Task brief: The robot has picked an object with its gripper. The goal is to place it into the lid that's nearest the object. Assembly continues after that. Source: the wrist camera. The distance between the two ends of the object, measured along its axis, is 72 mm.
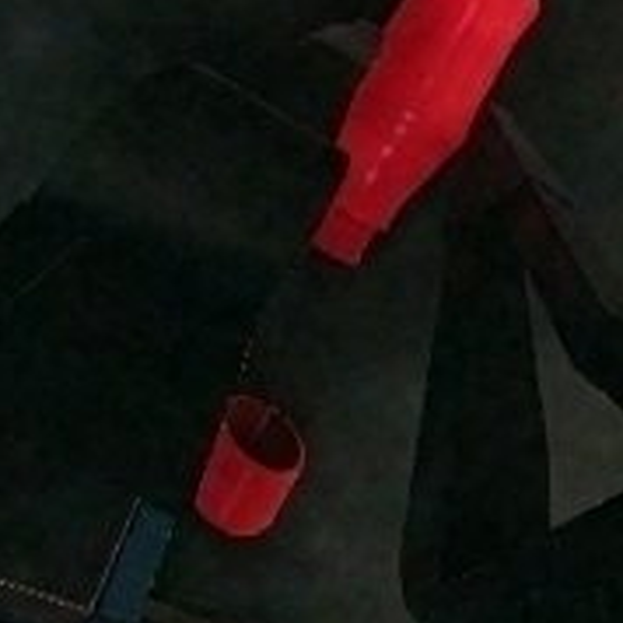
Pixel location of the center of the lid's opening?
(263,432)
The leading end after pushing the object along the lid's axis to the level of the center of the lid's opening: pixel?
(221,415)
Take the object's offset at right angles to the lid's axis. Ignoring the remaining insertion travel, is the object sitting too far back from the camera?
No.
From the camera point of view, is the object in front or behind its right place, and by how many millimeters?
In front, 3.7 mm
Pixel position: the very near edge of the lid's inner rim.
(250,457)
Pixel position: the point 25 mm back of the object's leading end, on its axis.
(387,141)
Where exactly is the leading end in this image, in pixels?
(326,243)
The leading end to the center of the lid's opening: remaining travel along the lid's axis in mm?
38.1 mm
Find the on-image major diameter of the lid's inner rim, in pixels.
87
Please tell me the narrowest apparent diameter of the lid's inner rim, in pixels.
50
